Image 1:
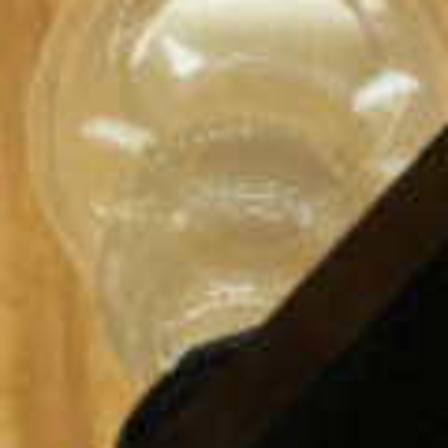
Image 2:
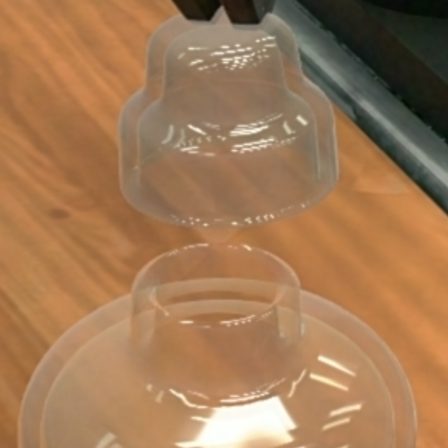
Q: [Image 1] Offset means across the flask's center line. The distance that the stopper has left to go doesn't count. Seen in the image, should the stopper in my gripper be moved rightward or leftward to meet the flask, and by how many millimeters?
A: Rightward, 3 mm
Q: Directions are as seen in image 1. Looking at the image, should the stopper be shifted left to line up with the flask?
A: No
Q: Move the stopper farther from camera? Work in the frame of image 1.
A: Yes
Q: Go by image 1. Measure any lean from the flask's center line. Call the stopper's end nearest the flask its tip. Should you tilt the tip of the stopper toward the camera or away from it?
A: away
